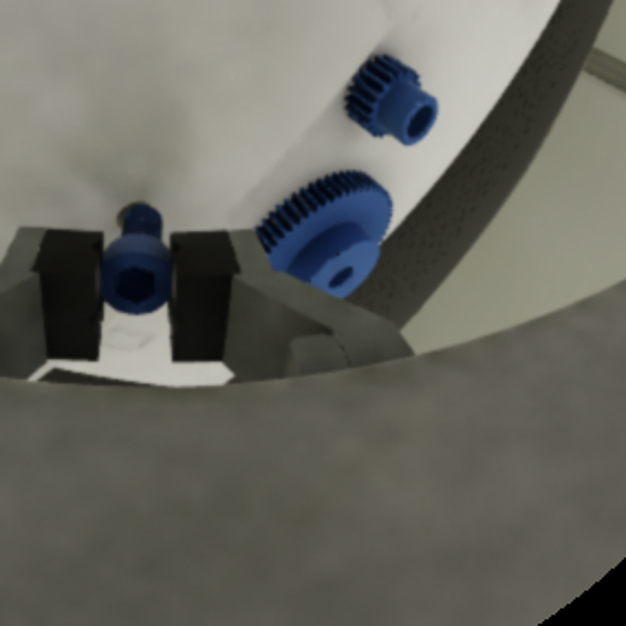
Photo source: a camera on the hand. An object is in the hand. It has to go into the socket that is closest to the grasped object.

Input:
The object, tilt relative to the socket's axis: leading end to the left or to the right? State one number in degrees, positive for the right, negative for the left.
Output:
13
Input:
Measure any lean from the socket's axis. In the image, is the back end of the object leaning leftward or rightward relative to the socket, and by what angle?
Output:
Leftward, 13°
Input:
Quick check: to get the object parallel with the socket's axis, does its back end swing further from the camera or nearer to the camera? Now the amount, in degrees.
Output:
29° further
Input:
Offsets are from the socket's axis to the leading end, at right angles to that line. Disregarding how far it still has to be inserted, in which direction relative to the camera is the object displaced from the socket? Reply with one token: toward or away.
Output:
toward
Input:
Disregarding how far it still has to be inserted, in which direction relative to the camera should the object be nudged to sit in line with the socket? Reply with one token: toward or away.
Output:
away
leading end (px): (143, 220)
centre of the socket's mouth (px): (135, 216)
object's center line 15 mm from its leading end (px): (139, 251)
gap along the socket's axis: 5 mm
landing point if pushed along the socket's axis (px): (135, 205)
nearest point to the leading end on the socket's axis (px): (143, 232)
